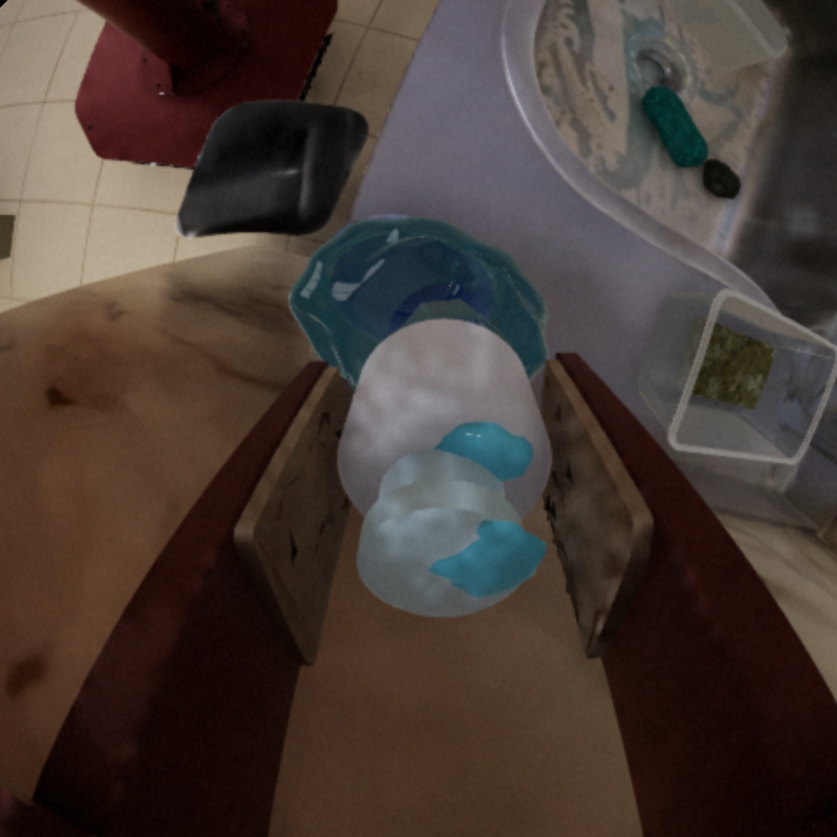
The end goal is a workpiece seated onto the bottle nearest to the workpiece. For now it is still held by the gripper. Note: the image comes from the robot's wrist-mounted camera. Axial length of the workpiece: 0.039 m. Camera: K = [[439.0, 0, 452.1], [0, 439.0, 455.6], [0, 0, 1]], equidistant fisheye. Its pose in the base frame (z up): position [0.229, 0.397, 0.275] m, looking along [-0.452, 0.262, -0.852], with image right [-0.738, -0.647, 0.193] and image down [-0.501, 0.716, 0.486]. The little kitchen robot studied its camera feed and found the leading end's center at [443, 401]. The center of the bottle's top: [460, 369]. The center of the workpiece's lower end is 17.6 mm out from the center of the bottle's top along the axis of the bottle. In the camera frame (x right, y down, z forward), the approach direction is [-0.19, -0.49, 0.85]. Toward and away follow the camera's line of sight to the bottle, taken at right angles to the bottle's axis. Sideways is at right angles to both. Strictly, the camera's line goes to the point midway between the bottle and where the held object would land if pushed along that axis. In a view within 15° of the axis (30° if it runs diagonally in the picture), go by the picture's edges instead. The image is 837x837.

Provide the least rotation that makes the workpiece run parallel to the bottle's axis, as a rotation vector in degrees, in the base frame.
[12, -3, 0]
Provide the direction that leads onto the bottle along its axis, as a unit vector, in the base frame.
[0.00, 0.00, -1.00]
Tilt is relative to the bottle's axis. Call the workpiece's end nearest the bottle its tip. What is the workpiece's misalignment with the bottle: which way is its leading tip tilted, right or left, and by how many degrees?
Right, 12 degrees
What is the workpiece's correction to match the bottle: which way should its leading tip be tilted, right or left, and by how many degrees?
Left, 12 degrees
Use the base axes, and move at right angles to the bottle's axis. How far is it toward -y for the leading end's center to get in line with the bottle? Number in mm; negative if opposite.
4.4
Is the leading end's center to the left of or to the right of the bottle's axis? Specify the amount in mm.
left, 5.9 mm
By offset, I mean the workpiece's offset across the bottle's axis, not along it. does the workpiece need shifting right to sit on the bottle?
yes
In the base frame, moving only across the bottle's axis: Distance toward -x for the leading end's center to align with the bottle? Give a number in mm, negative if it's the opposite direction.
5.2
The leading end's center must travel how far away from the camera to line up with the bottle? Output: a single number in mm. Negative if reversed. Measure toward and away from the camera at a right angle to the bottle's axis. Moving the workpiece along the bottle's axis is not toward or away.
3.3
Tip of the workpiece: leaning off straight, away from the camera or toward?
Toward
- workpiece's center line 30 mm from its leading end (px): [445, 521]
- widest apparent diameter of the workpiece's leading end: 172 px
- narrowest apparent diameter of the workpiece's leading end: 149 px
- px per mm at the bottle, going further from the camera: 4.3
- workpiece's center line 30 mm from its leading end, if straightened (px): [487, 495]
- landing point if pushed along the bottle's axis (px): [429, 370]
